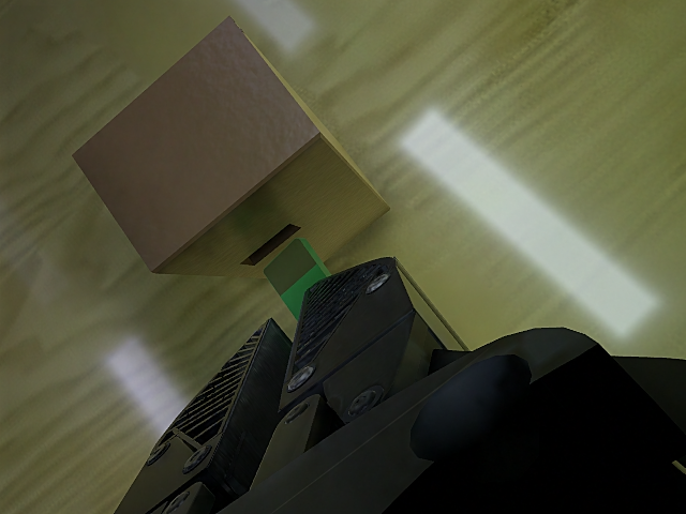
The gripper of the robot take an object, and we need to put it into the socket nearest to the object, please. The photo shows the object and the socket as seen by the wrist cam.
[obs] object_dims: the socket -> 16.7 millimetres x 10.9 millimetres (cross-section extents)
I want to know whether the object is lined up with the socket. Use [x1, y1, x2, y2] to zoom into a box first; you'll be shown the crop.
[200, 190, 350, 340]
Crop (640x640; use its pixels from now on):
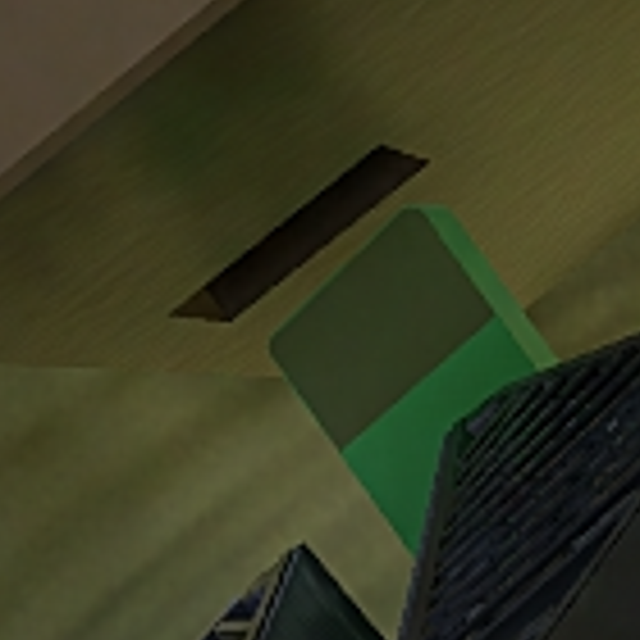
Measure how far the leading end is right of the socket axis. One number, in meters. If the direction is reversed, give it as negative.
0.002
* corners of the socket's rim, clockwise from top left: (166, 316), (380, 143), (431, 162), (230, 322)
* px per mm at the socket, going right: 16.3
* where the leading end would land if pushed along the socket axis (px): (323, 219)
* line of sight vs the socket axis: 75.4°
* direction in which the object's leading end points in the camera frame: [-0.58, -0.81, 0.06]
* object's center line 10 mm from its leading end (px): (445, 388)
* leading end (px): (350, 256)
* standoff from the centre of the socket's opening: 0.003 m
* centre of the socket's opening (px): (302, 237)
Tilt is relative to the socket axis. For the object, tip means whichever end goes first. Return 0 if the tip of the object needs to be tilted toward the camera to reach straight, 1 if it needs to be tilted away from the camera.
1
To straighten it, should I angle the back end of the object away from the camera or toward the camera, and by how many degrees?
Toward the camera, 6.3 degrees
